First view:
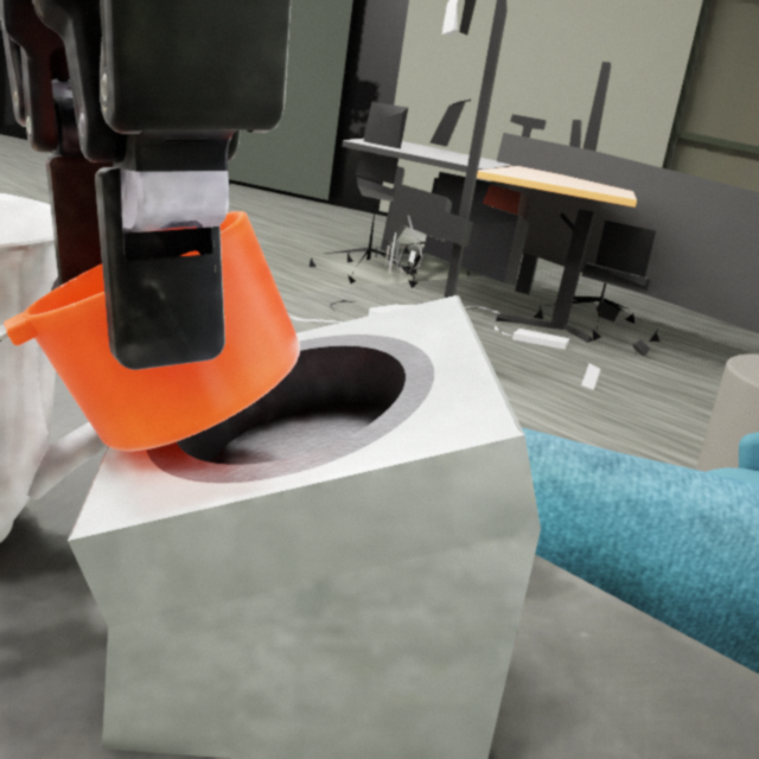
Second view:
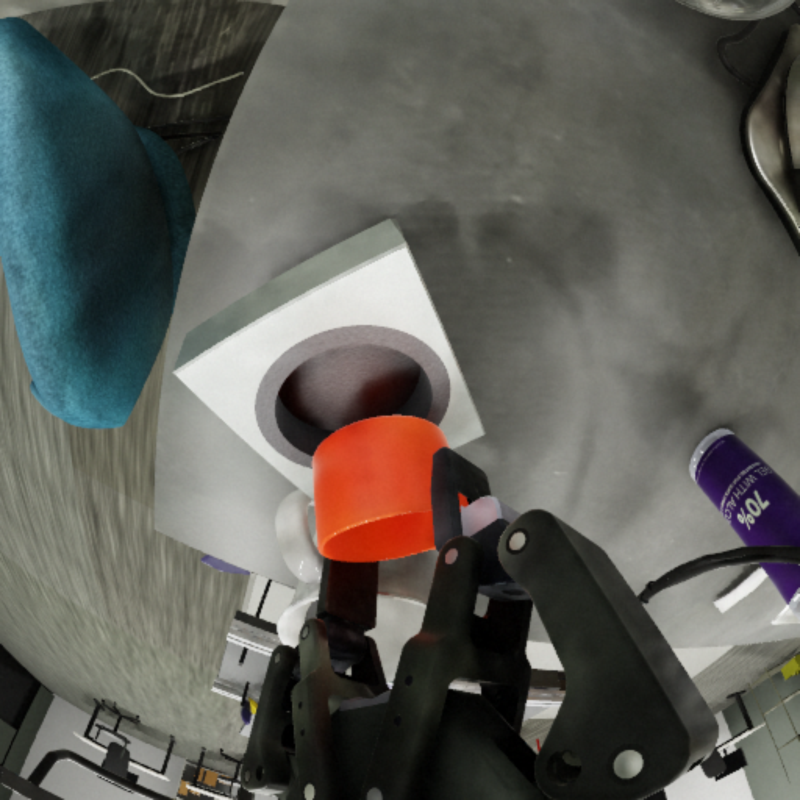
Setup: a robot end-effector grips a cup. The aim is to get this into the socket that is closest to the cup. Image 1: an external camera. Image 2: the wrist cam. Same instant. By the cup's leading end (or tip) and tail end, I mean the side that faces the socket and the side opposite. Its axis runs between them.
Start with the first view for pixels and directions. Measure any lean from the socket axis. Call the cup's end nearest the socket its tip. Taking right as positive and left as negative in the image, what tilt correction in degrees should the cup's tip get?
-8°
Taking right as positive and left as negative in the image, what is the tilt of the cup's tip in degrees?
8°
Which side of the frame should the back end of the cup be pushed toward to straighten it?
Right
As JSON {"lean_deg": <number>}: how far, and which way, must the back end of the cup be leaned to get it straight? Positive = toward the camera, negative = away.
{"lean_deg": 6}
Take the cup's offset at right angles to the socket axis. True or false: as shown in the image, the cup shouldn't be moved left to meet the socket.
True
